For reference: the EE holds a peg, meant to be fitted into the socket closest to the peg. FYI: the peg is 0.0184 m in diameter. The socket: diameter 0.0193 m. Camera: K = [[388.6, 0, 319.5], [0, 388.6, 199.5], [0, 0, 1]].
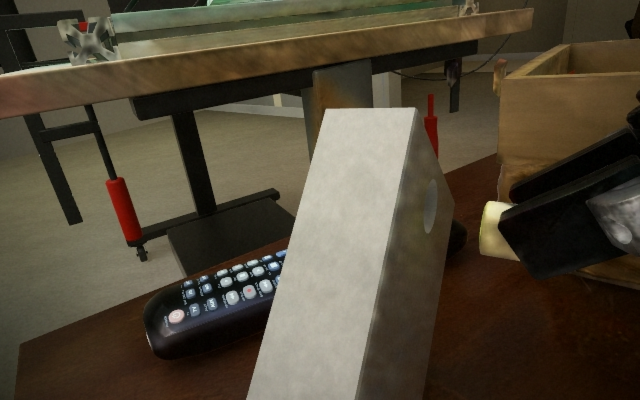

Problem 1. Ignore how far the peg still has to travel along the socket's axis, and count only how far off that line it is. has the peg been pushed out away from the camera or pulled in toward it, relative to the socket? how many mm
pushed out away from the camera, 4.2 mm

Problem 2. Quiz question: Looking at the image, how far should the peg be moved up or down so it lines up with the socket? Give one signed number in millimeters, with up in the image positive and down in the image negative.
+5.2 mm
